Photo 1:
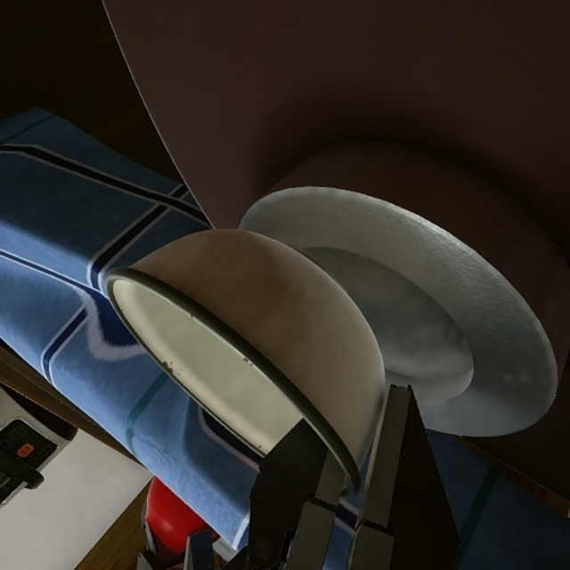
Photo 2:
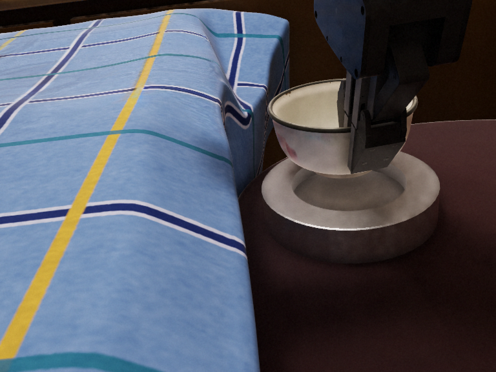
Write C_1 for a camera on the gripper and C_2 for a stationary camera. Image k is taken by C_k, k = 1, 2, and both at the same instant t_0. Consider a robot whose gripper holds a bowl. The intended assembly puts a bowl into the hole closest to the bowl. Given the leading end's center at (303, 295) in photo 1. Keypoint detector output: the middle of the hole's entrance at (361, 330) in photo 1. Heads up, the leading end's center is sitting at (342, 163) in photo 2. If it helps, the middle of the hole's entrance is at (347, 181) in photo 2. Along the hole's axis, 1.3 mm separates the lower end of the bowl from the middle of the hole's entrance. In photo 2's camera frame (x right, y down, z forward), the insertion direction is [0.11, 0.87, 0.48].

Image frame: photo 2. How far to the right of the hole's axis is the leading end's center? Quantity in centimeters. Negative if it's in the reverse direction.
-0.4

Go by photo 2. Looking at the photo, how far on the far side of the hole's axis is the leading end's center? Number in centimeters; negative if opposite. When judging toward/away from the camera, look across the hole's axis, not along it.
2.7
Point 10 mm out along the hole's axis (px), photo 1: (348, 349)
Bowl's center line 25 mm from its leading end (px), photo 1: (265, 339)
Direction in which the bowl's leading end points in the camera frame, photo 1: [0.59, -0.65, 0.47]
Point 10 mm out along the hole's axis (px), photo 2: (347, 169)
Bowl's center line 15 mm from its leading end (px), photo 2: (342, 145)
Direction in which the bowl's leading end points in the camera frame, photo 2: [0.11, 0.88, 0.46]
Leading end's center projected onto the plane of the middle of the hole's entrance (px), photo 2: (342, 164)
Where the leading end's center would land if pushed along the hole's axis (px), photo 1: (304, 293)

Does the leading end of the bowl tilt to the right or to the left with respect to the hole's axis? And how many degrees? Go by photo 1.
1° right

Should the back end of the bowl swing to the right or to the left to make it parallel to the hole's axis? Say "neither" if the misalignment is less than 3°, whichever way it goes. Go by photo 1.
neither
